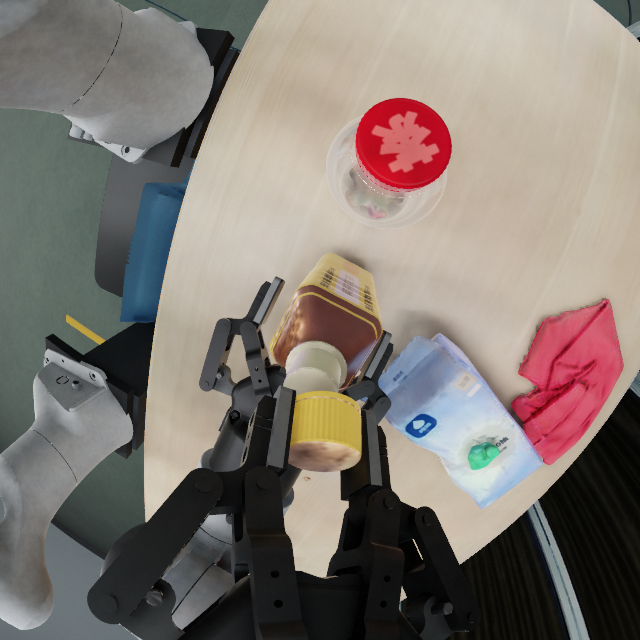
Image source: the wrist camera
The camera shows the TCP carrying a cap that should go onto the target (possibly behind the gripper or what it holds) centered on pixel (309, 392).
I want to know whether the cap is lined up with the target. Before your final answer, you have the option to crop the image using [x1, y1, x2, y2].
[250, 290, 420, 460]
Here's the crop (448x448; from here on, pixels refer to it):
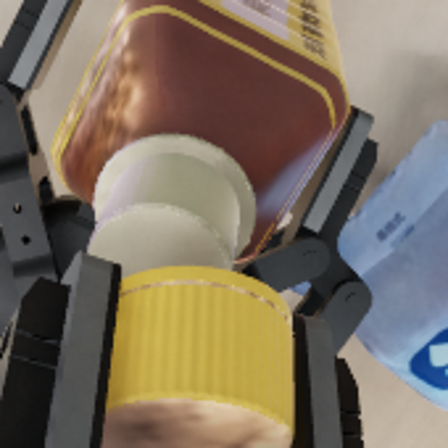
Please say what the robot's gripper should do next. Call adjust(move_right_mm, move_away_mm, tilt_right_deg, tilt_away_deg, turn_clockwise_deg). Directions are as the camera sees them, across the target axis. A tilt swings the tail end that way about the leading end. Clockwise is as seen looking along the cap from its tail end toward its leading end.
adjust(-7.8, -1.6, -7, -21, 0)
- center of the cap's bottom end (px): (193,321)
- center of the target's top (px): (157,269)
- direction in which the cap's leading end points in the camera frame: [0.05, -0.66, 0.75]
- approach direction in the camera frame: [0.12, -0.34, 0.93]
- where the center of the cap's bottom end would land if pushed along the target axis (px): (200,287)
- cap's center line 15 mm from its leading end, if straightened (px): (182,380)
